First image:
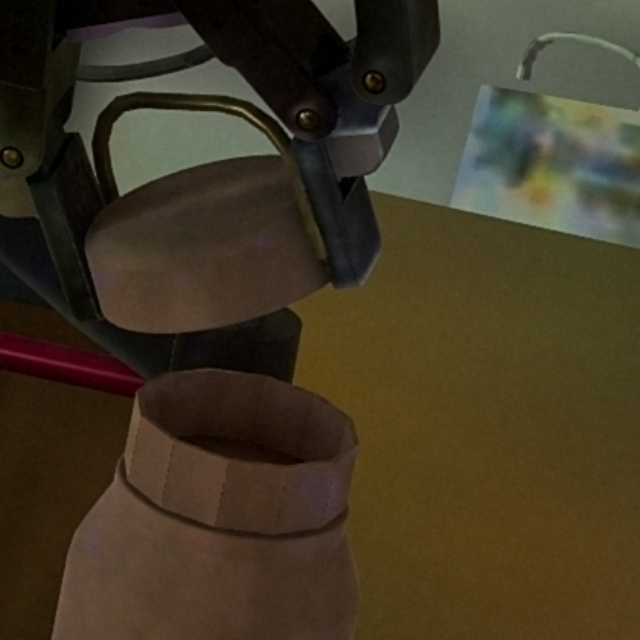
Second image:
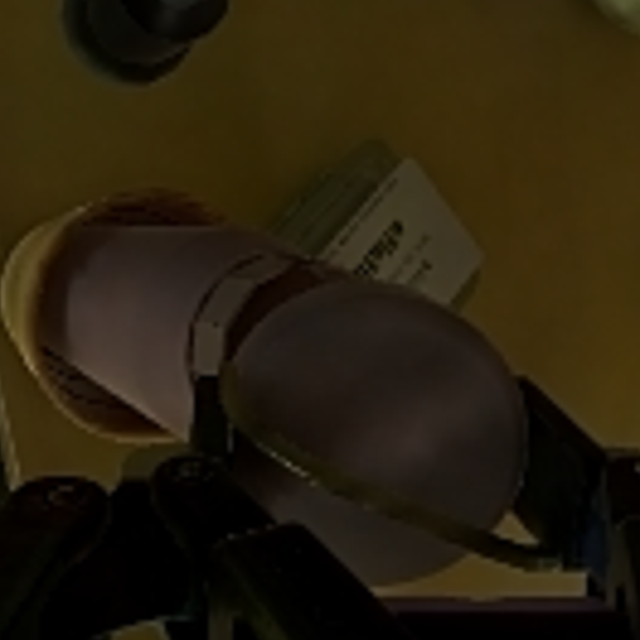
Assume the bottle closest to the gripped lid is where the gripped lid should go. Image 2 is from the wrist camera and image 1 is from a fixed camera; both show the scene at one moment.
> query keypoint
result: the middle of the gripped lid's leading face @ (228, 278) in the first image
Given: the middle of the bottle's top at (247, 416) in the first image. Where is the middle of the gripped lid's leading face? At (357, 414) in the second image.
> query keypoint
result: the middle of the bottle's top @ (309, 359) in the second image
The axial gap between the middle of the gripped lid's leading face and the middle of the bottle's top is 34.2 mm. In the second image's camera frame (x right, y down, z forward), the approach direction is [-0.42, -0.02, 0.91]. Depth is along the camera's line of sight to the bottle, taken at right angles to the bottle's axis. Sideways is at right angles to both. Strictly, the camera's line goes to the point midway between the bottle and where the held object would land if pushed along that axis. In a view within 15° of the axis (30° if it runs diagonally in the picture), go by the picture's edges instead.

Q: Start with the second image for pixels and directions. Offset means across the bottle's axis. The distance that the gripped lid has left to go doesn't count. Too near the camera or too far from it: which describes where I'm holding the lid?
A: Too near the camera.
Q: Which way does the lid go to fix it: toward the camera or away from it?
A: Away from the camera, 7 mm.
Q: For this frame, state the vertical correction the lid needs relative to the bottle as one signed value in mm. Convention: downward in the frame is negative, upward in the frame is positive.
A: +9 mm
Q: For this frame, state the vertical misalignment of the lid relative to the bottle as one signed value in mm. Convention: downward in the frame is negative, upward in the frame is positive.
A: -9 mm
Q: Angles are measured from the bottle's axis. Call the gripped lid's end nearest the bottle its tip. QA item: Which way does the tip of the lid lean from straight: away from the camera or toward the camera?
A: The tip leans 20° away from the camera.
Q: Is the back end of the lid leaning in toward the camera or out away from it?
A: toward
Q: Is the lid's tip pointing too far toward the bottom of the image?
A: No
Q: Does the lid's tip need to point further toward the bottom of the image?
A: Yes
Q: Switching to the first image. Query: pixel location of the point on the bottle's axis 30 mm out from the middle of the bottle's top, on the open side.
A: (271, 299)
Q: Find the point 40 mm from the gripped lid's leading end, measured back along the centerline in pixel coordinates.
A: (185, 117)
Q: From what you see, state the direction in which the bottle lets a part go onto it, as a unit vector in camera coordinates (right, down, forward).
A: [-0.22, 0.91, 0.37]
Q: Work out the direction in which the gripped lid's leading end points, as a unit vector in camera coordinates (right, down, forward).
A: [0.21, 0.90, 0.38]
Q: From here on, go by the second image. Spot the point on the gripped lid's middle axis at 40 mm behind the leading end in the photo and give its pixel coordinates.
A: (411, 504)
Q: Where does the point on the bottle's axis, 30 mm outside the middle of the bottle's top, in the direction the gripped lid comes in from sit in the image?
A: (381, 380)
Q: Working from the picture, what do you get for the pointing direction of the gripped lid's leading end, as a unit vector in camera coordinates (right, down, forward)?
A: [-0.02, -0.14, 0.99]
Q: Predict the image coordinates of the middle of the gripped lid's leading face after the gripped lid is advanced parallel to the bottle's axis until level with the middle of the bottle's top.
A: (277, 384)
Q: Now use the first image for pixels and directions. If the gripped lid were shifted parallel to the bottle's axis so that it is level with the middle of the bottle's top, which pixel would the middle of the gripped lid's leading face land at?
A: (201, 413)
